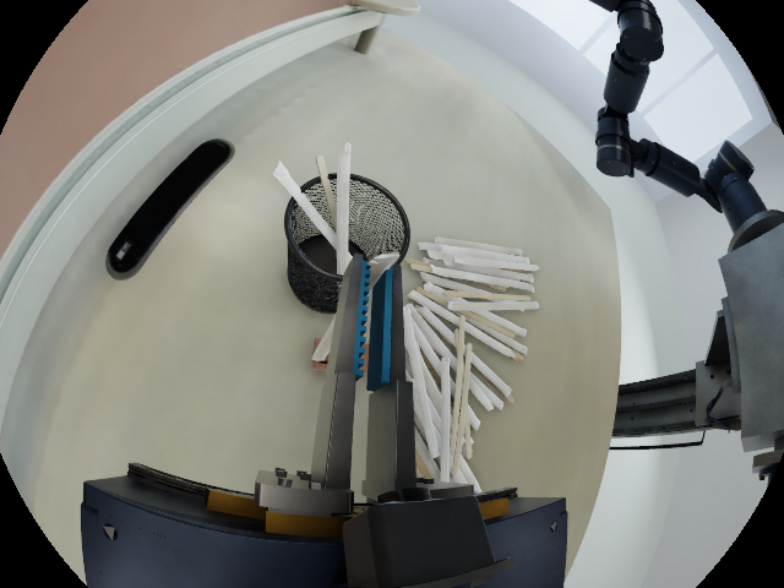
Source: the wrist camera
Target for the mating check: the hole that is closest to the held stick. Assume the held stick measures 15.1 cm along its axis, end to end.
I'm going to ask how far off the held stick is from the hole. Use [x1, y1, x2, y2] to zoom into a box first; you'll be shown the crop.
[260, 280, 390, 410]
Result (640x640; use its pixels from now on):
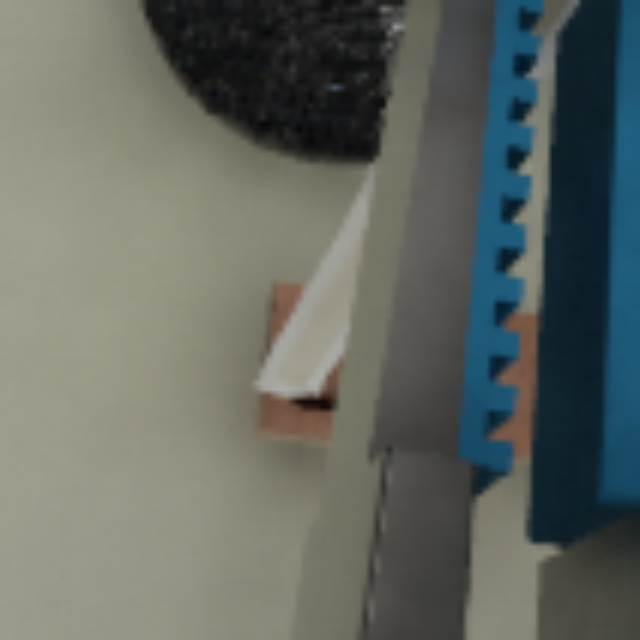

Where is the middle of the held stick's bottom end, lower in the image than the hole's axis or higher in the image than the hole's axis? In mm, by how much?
higher, 0.2 mm

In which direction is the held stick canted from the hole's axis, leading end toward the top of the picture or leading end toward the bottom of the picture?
down

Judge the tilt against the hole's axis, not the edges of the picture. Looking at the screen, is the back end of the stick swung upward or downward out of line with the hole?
upward

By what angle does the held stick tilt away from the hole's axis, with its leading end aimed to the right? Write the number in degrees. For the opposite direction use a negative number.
-4

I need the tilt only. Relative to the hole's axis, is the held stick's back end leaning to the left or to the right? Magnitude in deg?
right, 4°

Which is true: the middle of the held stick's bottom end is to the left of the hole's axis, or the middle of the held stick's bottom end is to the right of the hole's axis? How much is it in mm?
left, 7.1 mm

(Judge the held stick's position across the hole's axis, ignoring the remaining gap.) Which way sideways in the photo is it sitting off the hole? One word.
left

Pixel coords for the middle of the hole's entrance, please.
[320, 399]

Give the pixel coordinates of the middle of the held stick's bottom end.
[285, 389]

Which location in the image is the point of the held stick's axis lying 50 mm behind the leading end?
[348, 292]

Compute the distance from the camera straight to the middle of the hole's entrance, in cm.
25.1 cm

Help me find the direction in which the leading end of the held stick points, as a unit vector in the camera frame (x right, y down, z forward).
[-0.39, 0.46, 0.80]

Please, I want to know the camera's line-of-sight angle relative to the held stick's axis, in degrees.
18°

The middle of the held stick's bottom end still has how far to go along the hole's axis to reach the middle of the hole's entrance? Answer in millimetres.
Can't tell exactly when looking along the axis: probably 0 to 15 mm. A side view would help.

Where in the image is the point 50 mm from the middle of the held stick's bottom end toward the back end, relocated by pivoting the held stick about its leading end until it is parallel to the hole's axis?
[322, 347]

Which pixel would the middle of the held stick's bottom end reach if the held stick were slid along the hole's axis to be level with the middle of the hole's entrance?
[280, 395]
